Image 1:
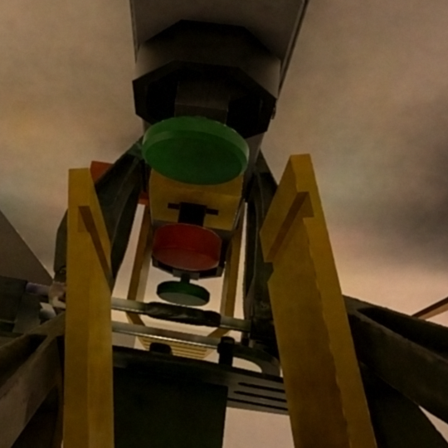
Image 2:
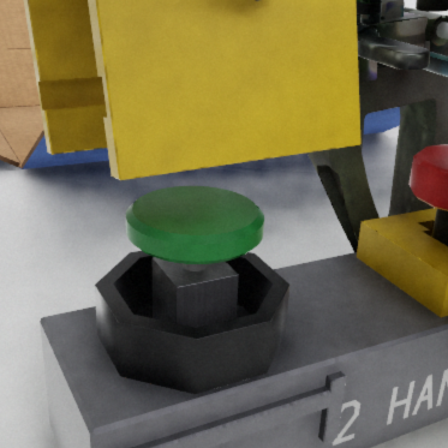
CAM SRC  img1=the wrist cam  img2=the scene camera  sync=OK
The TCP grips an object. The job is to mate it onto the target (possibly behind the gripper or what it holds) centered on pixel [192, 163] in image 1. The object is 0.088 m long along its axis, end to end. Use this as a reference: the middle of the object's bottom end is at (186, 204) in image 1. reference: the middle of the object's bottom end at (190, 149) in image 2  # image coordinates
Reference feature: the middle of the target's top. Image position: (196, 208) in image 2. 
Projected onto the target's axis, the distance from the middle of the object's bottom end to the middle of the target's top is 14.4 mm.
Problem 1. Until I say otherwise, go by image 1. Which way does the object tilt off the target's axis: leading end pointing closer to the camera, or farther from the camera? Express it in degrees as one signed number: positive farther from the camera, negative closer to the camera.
2

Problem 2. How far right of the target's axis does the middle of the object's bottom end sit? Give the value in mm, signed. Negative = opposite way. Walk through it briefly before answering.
Leading end at (186, 204), target at (192, 163)
Gap along the axis ≈ 14.4 mm
Pushed straight on, it lands at (193, 160)
Its miss has a component of 0.4 px right
Scale that way ≈ 3.37 px/mm
Offset = 0.4 / 3.37 = 0.1 mm
Final answer: 0.1

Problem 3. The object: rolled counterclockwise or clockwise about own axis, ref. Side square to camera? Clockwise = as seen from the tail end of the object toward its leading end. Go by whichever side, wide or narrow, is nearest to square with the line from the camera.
Clockwise

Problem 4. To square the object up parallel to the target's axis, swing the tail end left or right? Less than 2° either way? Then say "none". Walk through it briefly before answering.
Leading end at (186, 204)
50 mm back along its center line: (204, 392)
If it were straight, that would be at (157, 390)
The difference has a component of 46.9 px right
At about 4.15 px/mm, that's 46.9 / 4.15 = 11.3 mm
Its tail end leans asin(11.3 / 50) = 13° that way, so its leading end points left
Final answer: Left

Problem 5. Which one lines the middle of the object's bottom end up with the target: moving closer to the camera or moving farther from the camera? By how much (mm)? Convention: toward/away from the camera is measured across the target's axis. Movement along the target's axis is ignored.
Farther, 1.7 mm

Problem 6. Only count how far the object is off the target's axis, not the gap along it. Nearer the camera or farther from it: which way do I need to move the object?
Farther from it.

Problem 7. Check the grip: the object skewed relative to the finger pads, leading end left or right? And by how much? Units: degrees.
Right, 1°
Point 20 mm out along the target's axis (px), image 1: (183, 224)
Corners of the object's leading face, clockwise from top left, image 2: (47, 153), (232, 130), (361, 144), (119, 180)
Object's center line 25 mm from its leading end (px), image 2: (178, 31)
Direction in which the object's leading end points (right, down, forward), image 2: [0.07, 0.96, 0.26]
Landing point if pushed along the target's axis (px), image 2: (189, 209)

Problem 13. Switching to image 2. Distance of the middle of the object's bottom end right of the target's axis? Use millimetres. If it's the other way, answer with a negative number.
-1.7

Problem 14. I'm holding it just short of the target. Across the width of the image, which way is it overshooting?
To the left.
